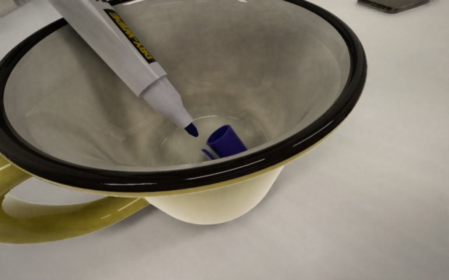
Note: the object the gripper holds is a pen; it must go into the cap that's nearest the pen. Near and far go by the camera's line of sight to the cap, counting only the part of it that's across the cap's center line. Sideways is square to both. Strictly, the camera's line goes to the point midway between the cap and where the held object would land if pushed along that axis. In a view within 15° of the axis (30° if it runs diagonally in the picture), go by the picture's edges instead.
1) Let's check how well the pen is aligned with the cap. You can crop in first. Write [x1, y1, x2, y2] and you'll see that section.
[120, 60, 250, 190]
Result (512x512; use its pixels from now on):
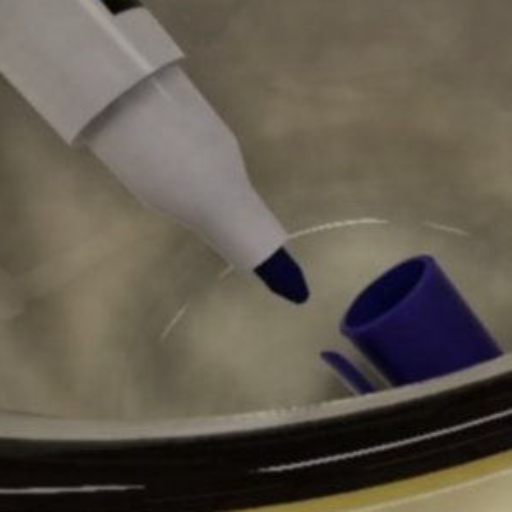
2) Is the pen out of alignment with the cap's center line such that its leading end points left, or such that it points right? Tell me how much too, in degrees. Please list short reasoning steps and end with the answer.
Leading end at (305, 301)
30 mm back along its center line: (120, 90)
If it were straight, that would be at (118, 91)
The difference has a component of 2.2 px right
At about 9.66 px/mm, that's 2.2 / 9.66 = 0.2 mm
Its back end leans asin(0.2 / 30) = 0° that way
=> 0°
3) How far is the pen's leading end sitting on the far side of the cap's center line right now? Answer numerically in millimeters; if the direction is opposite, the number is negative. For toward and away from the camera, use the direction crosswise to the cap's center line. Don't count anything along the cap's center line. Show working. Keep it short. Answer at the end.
Leading end at (305, 301), cap at (384, 292)
Gap along the axis ≈ 6.7 mm
Pushed straight in, it lands at (340, 340)
Its miss has a component of 8.1 px towards the camera
Scale that way ≈ 2.49 px/mm
Offset = 8.1 / 2.49 = 3.3 mm
=> -3.3
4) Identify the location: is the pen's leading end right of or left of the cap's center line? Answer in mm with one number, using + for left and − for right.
8.3
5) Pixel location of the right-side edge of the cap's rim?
(422, 260)
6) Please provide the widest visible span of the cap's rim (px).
99 px
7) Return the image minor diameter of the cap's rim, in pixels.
31 px
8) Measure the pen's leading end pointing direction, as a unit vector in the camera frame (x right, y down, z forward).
[0.58, 0.73, 0.36]
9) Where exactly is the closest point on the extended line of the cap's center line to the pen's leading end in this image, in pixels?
(352, 254)
